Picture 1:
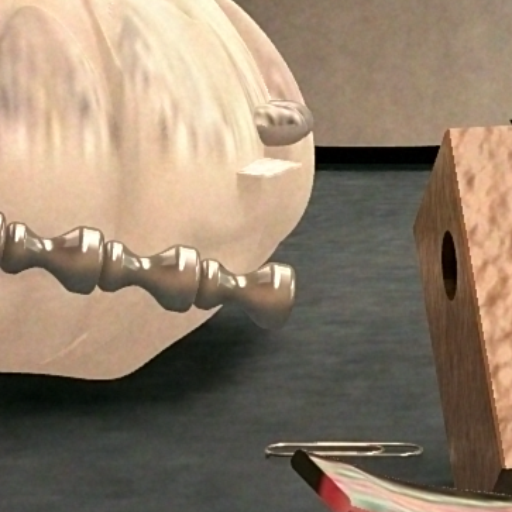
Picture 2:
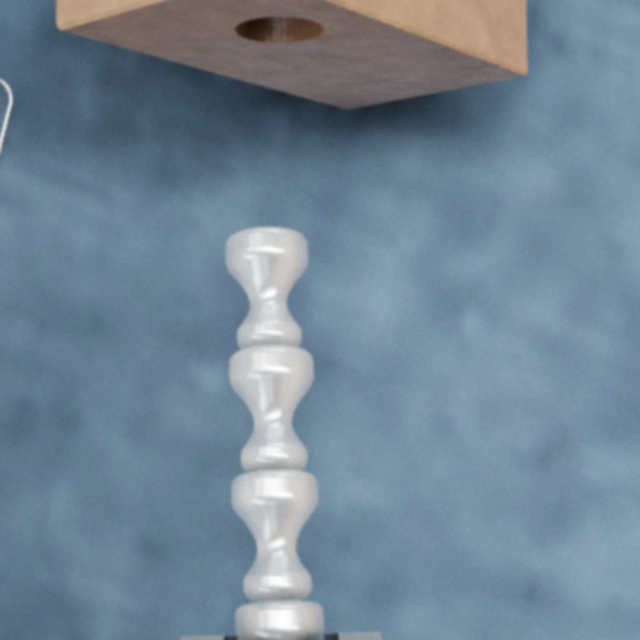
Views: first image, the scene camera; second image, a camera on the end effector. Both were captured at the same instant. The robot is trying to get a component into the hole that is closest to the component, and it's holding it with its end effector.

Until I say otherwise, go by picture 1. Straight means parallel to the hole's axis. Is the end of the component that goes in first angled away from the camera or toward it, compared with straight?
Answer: away

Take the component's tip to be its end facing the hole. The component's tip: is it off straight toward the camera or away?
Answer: Away, by 4°.

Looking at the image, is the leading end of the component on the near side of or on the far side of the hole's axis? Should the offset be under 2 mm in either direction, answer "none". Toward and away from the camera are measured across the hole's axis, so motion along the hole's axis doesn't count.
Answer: Far side

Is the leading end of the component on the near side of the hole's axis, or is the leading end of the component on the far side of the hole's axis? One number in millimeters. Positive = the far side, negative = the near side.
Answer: 3.2

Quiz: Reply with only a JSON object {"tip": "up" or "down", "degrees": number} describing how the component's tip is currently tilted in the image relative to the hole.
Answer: {"tip": "down", "degrees": 13}

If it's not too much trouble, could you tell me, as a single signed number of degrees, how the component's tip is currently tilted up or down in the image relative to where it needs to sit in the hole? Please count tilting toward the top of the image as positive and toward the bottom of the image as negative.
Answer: -13°

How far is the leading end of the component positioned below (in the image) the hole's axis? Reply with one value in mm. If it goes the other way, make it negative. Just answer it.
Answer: 3.9

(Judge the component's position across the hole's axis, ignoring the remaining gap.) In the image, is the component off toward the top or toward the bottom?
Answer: Bottom
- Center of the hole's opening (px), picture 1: [449, 265]
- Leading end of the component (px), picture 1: [287, 298]
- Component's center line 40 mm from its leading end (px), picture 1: [48, 256]
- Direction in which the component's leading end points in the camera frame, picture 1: [0.94, 0.17, 0.29]
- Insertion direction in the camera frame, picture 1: [0.97, -0.06, 0.22]
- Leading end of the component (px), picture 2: [266, 238]
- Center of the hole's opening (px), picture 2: [279, 30]
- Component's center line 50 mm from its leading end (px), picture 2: [278, 619]
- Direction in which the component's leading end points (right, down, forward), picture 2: [-0.04, -0.97, 0.25]
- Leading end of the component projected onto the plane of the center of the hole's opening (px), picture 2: [263, 39]
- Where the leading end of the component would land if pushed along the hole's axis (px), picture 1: [446, 289]

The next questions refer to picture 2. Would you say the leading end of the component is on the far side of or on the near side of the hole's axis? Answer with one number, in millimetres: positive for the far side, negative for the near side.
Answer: 4.5

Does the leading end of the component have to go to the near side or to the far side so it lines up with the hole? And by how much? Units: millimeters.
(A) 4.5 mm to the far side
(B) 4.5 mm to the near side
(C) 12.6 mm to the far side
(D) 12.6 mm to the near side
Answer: B

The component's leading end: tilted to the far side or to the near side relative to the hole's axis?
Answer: Far side

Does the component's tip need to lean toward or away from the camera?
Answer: It needs to lean toward the camera.
